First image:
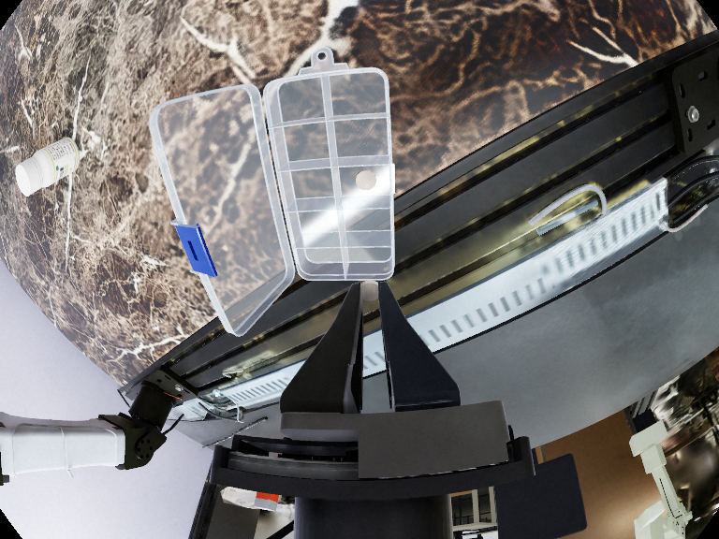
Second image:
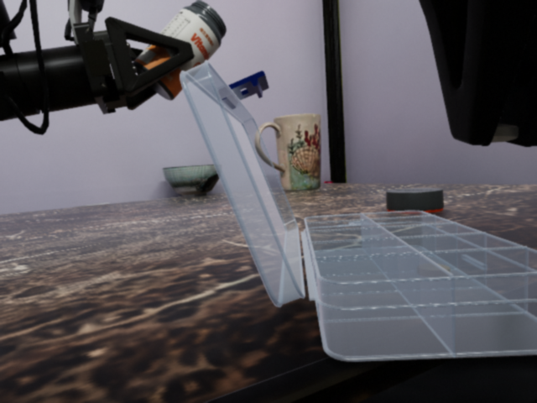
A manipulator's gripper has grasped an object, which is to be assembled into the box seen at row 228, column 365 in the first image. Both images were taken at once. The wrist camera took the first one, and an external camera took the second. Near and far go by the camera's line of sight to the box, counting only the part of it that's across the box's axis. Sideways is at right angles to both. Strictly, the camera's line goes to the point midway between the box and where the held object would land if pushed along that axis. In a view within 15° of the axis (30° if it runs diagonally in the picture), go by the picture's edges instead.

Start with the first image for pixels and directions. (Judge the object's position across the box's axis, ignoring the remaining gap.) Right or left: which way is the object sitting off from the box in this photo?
right

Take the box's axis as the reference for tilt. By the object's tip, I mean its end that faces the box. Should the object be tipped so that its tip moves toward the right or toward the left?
Its tip should move toward the right.

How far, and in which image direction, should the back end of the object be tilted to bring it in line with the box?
5° to the left

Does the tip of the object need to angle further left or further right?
Further right

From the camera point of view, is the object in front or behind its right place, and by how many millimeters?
Behind, 17.5 mm

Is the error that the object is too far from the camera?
Yes

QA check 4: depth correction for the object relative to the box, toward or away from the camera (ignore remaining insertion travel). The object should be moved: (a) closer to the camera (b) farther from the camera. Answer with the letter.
a
